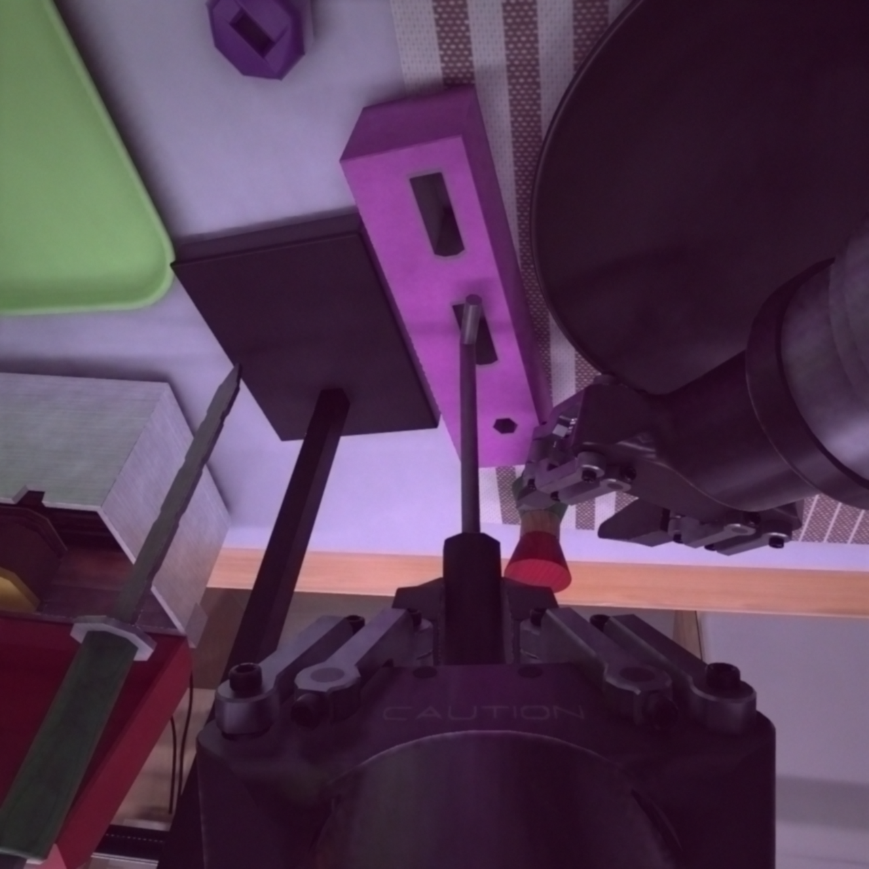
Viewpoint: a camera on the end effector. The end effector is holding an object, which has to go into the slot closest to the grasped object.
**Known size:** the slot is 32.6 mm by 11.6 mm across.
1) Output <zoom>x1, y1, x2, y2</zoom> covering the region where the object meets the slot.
<zoom>250, 150, 640, 540</zoom>
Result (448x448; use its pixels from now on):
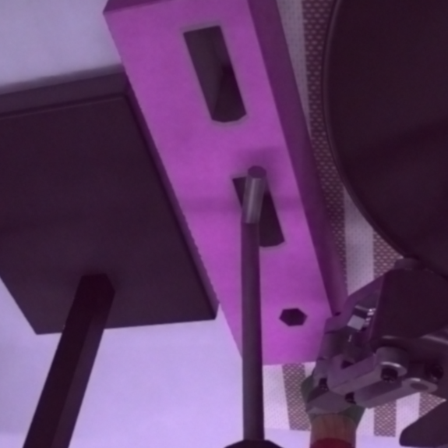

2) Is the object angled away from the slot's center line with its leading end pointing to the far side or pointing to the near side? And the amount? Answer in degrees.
6° to the near side

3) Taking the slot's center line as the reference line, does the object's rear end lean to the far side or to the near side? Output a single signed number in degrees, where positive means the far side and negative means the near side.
6

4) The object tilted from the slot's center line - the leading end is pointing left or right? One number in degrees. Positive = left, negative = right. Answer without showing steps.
8

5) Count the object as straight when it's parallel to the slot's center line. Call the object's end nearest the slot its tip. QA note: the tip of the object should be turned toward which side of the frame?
Right

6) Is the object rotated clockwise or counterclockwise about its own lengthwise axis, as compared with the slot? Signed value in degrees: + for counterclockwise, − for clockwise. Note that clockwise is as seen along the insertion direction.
-21

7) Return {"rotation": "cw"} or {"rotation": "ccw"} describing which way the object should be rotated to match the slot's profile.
{"rotation": "ccw"}

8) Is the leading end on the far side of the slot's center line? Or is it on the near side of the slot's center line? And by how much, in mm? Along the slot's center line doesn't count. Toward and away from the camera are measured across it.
12.6 mm to the near side

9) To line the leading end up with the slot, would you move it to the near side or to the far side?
Far side
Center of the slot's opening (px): [259, 212]
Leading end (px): [252, 194]
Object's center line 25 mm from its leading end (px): [253, 252]
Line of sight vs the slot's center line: 41°
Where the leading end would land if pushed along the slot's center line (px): [254, 183]
